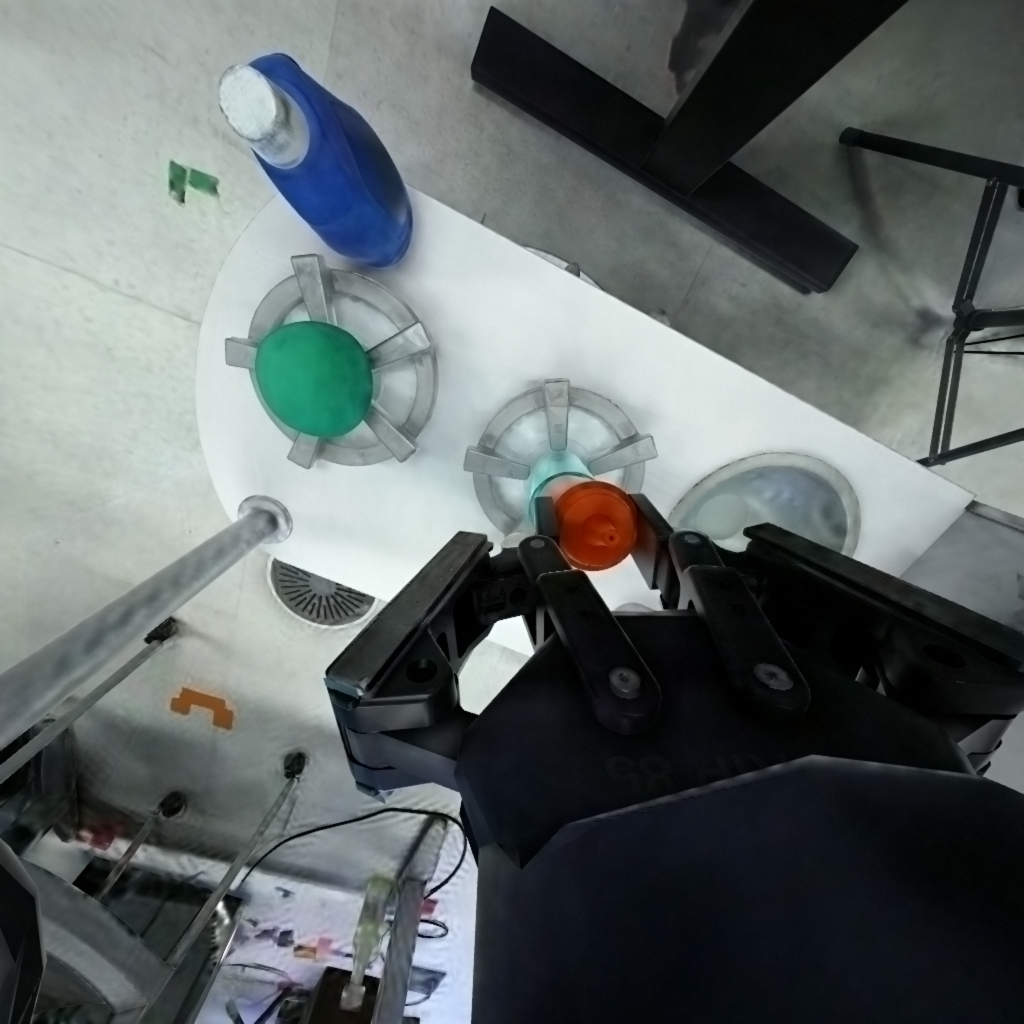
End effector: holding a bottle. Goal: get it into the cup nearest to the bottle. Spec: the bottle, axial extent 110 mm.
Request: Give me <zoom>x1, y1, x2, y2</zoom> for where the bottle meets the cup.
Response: <zoom>420, 400, 760, 740</zoom>
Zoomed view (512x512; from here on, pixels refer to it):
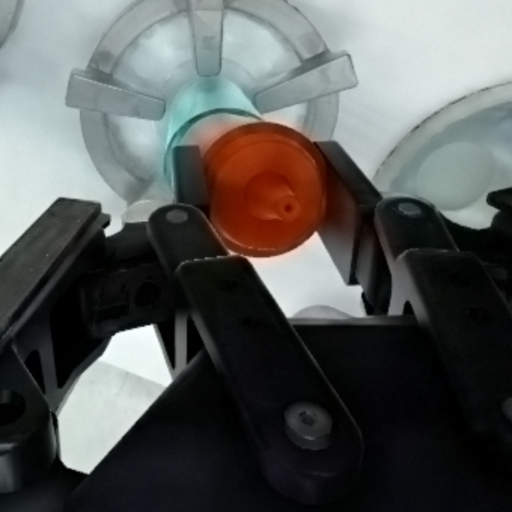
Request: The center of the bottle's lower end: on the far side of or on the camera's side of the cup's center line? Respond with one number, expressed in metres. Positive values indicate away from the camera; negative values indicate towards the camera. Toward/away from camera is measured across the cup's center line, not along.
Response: -0.0056
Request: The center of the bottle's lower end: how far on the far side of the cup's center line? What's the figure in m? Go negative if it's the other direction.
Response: -0.0056
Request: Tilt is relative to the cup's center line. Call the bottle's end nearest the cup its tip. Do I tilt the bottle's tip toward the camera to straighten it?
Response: Yes.
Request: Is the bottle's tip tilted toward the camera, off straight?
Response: No.
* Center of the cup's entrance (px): (223, 165)
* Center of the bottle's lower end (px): (222, 157)
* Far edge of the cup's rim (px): (237, 214)
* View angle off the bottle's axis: 10 degrees
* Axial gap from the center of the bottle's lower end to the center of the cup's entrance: 0.0047 m
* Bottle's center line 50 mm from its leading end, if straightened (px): (239, 217)
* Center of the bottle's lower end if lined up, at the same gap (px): (225, 170)
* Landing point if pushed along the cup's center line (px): (220, 153)
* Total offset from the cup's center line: 0.0056 m
